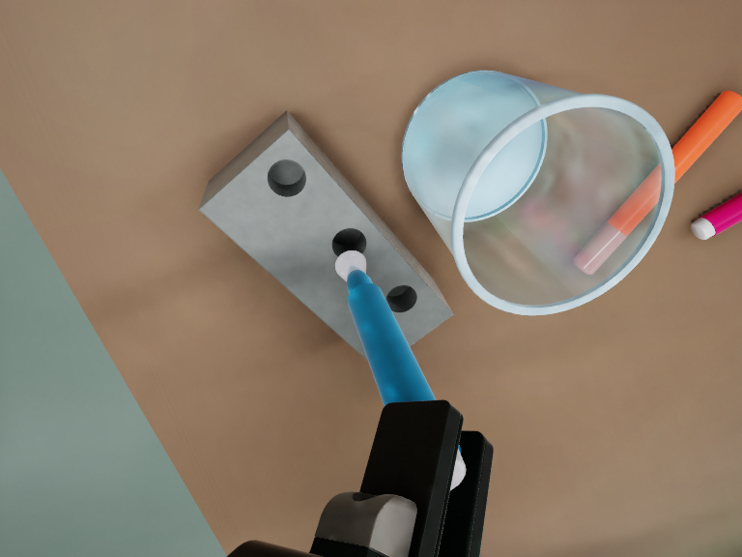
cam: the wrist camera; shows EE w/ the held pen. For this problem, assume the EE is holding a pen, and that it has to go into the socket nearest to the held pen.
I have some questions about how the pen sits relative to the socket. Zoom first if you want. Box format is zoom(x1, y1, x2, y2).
zoom(300, 200, 430, 330)
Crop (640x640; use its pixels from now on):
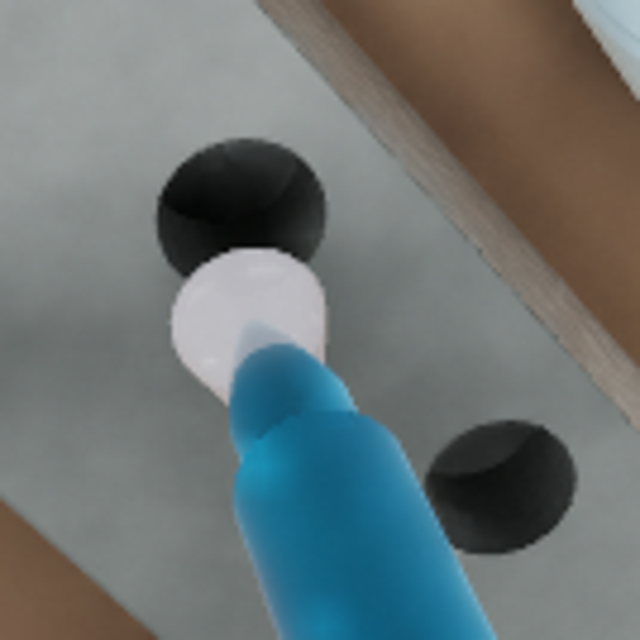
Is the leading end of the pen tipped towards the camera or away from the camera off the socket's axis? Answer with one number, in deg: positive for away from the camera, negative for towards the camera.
2
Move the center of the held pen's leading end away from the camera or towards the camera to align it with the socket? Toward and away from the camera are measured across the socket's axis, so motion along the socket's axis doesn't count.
Towards
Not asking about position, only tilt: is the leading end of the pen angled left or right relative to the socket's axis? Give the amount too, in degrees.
3° left
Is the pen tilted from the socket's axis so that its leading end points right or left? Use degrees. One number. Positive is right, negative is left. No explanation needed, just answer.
-3
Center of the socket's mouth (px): [241, 218]
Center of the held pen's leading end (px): [245, 311]
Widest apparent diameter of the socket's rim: 173 px
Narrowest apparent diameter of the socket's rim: 154 px
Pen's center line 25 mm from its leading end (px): [297, 433]
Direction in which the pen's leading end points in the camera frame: [-0.22, -0.45, 0.87]
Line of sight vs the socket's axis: 27°
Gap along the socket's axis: 10.8 mm
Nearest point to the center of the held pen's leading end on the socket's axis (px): [257, 267]
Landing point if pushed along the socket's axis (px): [230, 261]
